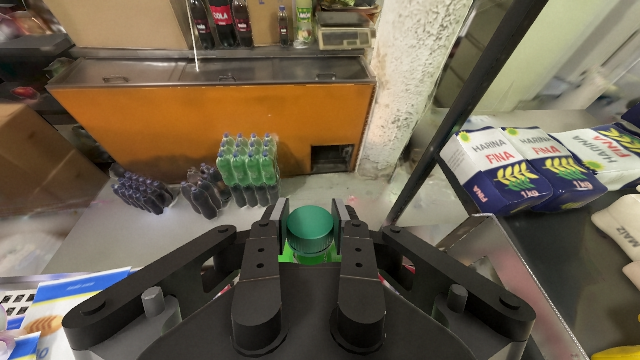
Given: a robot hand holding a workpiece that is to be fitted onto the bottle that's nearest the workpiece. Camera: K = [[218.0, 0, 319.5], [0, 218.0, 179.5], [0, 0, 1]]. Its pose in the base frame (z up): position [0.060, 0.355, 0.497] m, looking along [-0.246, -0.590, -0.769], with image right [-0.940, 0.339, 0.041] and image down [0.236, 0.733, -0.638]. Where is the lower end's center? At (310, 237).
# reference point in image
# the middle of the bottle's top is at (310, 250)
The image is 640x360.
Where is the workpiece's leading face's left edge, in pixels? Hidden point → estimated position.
(286, 237)

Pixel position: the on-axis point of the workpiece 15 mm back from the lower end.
(310, 221)

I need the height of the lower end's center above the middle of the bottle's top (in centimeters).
1.44 cm

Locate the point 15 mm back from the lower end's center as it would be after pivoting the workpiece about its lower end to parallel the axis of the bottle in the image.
(310, 226)

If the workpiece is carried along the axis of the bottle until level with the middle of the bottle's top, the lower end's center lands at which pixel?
(310, 245)

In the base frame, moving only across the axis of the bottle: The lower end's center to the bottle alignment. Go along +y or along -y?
+y

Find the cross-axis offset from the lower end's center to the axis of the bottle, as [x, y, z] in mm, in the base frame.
[0.7, 3.7, 0.0]

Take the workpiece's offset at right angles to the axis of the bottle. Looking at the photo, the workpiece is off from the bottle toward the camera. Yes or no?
No

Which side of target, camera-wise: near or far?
Far.

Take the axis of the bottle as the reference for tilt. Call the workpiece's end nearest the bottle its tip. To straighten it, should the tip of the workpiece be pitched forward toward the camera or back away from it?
The tip should be pitched back away from the camera.

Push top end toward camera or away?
toward

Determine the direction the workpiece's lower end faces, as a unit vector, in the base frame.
[0.08, 0.25, -0.96]

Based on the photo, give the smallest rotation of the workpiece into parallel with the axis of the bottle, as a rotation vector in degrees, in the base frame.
[-15, 5, 0]
